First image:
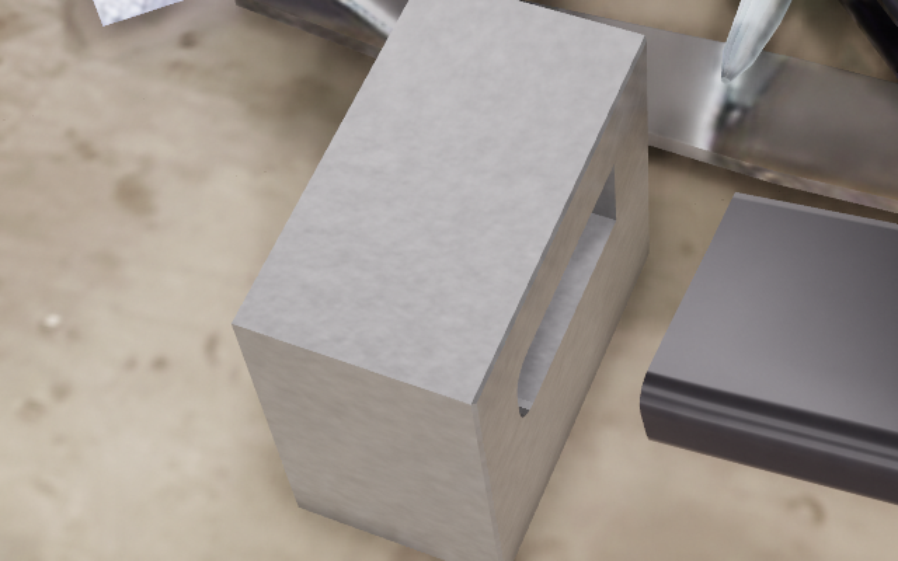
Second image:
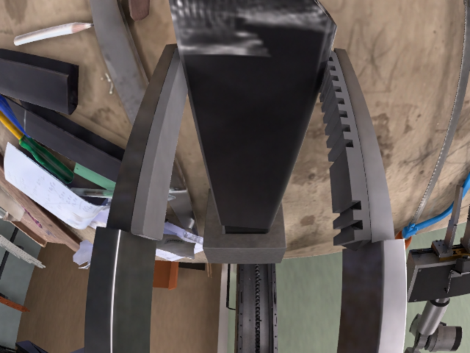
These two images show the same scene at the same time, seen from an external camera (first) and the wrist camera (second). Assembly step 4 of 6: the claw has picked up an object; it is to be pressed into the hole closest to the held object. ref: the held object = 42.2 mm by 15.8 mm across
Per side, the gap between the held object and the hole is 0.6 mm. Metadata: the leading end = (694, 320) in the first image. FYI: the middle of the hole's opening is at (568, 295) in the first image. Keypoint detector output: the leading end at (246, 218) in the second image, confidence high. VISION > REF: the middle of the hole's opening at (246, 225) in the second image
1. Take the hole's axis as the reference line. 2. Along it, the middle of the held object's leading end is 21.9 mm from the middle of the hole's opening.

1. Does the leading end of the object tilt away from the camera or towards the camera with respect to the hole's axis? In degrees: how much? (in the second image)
away, 11°
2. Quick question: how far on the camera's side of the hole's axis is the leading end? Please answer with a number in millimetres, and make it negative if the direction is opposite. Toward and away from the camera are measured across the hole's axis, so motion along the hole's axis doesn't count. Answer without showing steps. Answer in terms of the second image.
+5
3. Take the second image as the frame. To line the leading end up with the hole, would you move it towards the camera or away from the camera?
away
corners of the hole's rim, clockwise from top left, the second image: (223, 217), (269, 217), (270, 233), (222, 233)
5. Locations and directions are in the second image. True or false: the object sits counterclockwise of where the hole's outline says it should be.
False.
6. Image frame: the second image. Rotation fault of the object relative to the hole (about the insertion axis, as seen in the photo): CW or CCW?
CW
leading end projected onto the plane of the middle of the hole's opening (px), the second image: (246, 230)
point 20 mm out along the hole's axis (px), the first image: (683, 331)
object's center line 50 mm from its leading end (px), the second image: (248, 191)
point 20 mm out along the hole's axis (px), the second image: (246, 214)
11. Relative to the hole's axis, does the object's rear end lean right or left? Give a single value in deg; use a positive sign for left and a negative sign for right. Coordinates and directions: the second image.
-1
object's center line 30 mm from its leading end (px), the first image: (876, 362)
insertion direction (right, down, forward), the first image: [-0.91, -0.29, 0.28]
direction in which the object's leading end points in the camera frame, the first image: [-0.87, -0.20, 0.44]
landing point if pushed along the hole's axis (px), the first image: (566, 280)
